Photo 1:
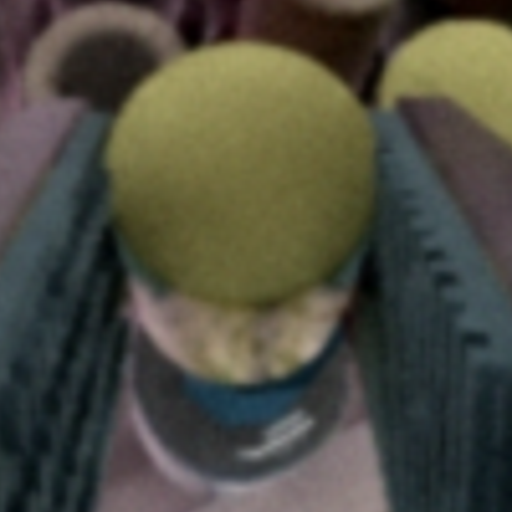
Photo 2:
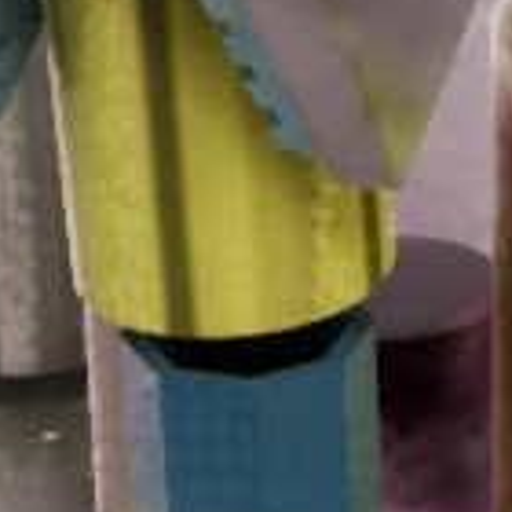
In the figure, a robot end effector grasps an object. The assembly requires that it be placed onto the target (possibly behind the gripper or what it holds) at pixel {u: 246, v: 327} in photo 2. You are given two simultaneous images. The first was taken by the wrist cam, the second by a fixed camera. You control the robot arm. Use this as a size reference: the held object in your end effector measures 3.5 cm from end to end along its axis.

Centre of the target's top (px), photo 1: [264, 316]
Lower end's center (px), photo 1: [240, 278]
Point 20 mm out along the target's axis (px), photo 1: [281, 274]
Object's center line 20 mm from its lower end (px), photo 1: [241, 223]
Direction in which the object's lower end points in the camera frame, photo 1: [-0.02, 0.14, 0.99]
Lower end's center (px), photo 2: [235, 269]
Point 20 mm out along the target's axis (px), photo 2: [230, 43]
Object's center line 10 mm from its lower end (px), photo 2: [221, 127]
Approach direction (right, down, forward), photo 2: [0.04, 0.84, 0.54]
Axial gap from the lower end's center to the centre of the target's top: 2.1 mm
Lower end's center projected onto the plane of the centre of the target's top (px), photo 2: [237, 297]
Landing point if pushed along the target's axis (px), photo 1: [239, 283]
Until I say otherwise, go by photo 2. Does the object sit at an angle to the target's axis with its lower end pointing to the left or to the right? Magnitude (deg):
2 deg right
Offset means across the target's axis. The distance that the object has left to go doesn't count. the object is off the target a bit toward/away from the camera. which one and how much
away, 4.1 mm
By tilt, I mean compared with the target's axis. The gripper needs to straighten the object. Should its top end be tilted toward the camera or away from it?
toward
